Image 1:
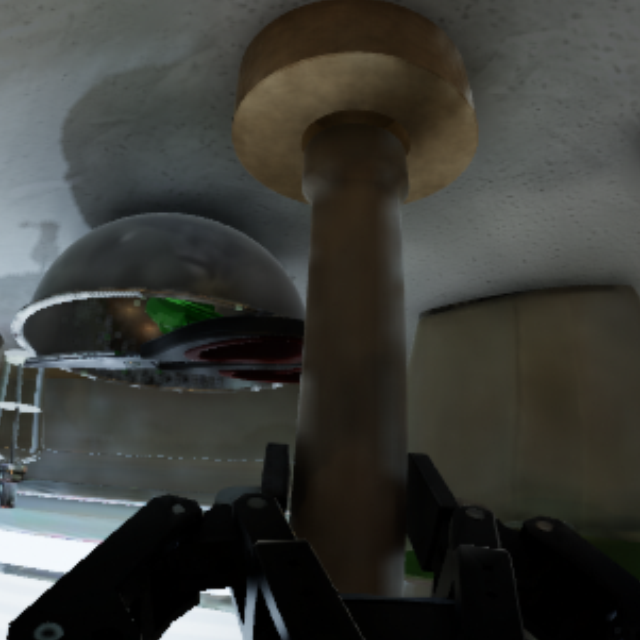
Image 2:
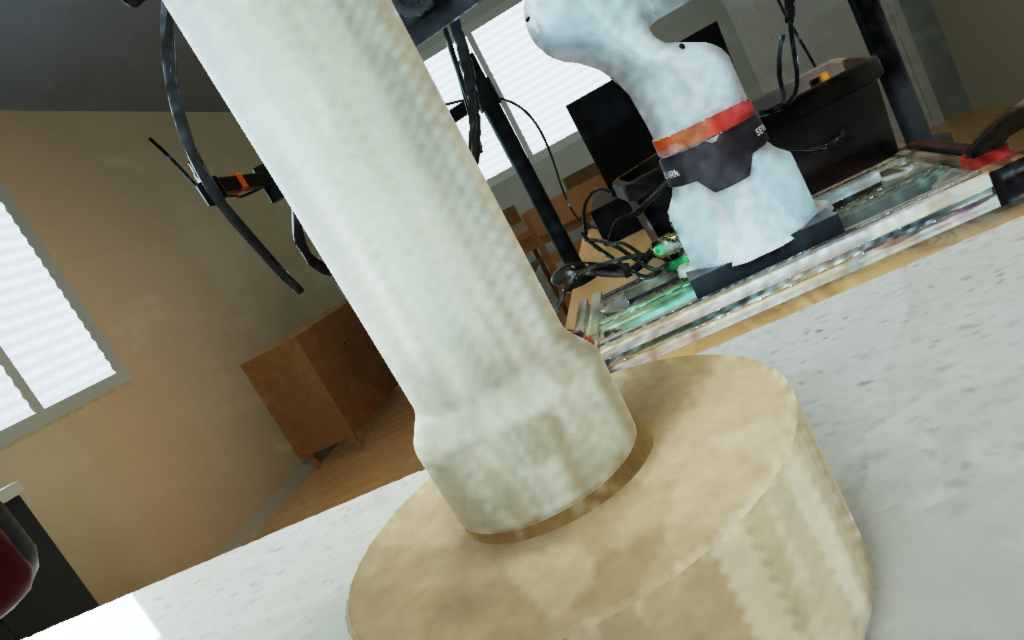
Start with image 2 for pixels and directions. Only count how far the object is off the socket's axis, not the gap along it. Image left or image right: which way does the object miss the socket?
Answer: Image left
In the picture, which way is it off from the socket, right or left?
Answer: left
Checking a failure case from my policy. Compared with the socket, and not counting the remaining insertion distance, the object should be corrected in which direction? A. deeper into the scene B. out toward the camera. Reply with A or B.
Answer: A
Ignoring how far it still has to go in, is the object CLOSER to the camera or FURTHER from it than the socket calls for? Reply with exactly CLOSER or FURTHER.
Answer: CLOSER
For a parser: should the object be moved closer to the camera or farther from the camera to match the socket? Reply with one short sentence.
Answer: It should be moved farther from the camera.
